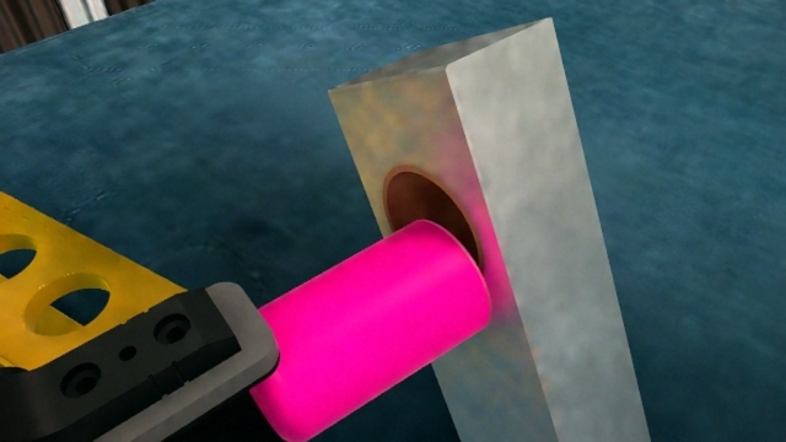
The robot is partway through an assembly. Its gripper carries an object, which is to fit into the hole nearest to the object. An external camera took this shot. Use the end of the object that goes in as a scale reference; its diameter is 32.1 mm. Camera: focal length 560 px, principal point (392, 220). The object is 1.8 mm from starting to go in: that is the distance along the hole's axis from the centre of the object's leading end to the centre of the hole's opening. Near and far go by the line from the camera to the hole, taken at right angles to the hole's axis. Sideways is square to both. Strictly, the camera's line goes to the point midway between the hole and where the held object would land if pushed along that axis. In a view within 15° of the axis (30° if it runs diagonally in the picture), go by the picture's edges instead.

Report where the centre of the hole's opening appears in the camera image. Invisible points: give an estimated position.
(429, 231)

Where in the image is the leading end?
(447, 274)

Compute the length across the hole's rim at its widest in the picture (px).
132 px

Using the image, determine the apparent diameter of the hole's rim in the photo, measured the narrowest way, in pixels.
67 px

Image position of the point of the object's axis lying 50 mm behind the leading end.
(273, 388)

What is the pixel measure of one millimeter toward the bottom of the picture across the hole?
3.9

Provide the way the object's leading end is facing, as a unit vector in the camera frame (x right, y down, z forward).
[0.79, -0.45, 0.41]

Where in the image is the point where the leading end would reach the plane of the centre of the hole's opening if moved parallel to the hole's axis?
(452, 271)

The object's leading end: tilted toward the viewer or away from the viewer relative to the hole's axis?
toward

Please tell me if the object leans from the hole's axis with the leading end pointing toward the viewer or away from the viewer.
toward

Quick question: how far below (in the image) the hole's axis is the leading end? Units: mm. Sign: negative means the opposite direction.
+11.6

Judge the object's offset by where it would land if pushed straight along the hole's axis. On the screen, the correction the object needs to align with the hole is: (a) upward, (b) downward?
(a) upward

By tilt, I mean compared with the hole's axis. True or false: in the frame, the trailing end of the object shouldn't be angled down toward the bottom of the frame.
False

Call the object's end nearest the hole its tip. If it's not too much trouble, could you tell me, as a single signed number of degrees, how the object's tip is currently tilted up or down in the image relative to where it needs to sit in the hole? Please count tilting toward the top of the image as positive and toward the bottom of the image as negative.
-1.7°

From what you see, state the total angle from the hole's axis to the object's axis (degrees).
4.3°
